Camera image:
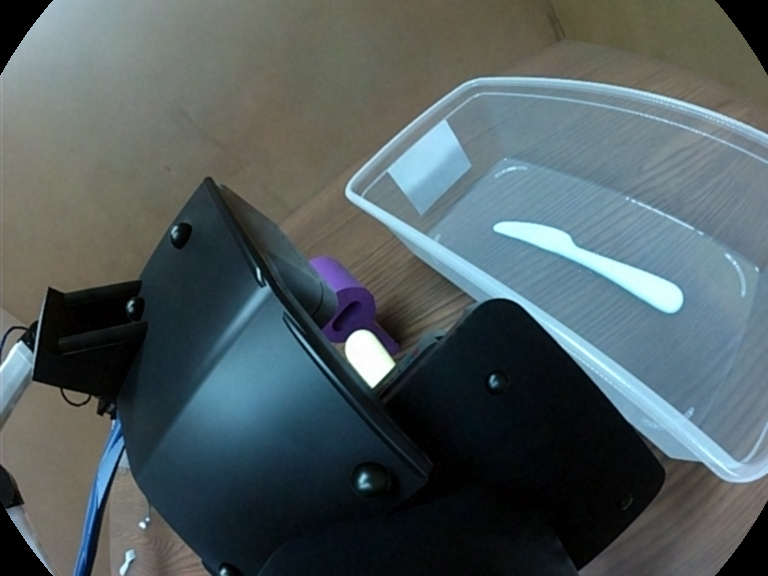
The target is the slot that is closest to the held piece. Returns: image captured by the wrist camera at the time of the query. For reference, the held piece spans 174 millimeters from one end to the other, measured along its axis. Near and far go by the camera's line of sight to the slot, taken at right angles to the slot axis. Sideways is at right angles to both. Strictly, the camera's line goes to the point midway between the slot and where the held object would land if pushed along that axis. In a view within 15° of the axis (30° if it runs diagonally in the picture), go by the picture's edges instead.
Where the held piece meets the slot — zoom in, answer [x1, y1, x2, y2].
[280, 260, 410, 390]
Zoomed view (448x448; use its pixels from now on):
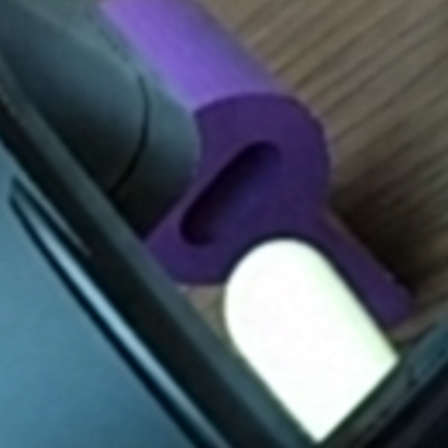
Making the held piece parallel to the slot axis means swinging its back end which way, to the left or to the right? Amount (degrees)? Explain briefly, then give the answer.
Leading end at (250, 263)
30 mm back along its center line: (329, 363)
If it were straight, that would be at (326, 363)
The difference has a component of 2.1 px to the right
At about 5.89 px/mm, that's 2.1 / 5.89 = 0.4 mm
Its back end leans asin(0.4 / 30) = 1° that way, so its leading end points to the left
So: 1° left
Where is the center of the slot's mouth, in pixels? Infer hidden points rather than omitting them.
(231, 194)
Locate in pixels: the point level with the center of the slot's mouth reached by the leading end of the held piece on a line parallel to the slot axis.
(215, 217)
